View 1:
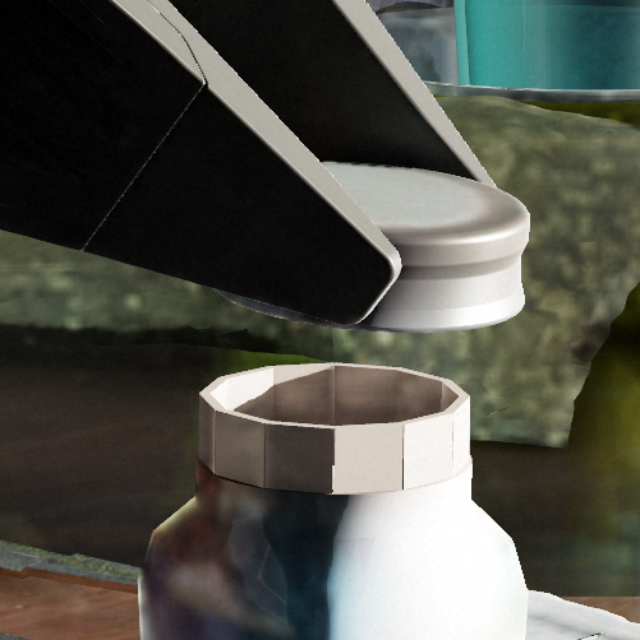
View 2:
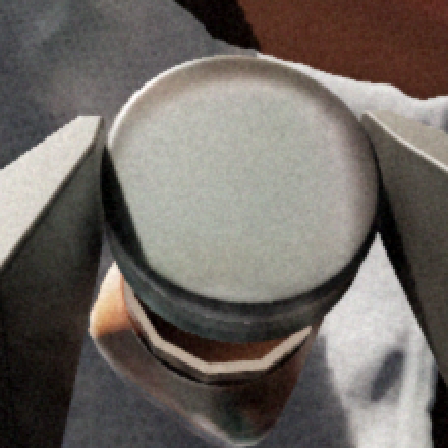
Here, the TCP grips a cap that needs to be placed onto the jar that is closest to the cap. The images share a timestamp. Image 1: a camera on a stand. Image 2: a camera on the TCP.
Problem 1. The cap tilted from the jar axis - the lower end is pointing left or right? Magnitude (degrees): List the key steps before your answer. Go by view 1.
Lower end at (365, 291)
10 mm back along its center line: (372, 218)
If it were straight, that would be at (367, 217)
The difference has a component of 5.1 px right
At about 7.57 px/mm, that's 5.1 / 7.57 = 0.7 mm
Its rear end leans asin(0.7 / 10) = 4° that way, so its lower end points left
=> 4° left

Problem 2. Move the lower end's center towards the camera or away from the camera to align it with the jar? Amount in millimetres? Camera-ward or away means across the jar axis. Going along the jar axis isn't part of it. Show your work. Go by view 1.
View 1: lower end at (365, 291), jar at (334, 394)
View 2: lower end at (234, 203), jar at (223, 259)
Let g be the gap along the axis, d the offset away from view 1's camera, and s the offset to the right in view 1
s ≈ 3.9 mm
In view 1 it looks 13.8 mm out along the axis: 0.97 g + 0.24 d = 13.8
In view 2 it looks -0.1 mm across the axis (right is positive): -0.84 d - 0.55 s = -0.1
Solving: g = 14.8 mm, d = -2.4 mm
=> 2.4 mm away

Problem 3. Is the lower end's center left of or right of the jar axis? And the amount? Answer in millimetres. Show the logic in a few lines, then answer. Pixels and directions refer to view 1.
Lower end at (365, 291), jar at (334, 394)
Gap along the axis ≈ 14.8 mm
Pushed straight on, it lands at (364, 399)
Its miss has a component of 29.5 px right
Scale that way ≈ 7.5 px/mm
Offset = 29.5 / 7.5 = 3.9 mm
=> 3.9 mm right

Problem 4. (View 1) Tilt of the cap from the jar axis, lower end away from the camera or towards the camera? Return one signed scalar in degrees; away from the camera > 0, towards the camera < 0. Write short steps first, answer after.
If it were straight, the cap would be seen about 77° from end-on
It's seen about 76° from end-on
Its rear end leans 77 - 76 = 1° towards the camera, so its lower end points away from the camera
=> 1
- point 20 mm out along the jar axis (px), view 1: (336, 248)
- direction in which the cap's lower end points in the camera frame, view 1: [-0.09, 0.96, 0.25]
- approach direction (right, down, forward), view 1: [-0.02, 0.97, 0.23]
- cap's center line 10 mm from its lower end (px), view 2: (239, 174)
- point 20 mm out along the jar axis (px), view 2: (231, 219)
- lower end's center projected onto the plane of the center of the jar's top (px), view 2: (228, 233)
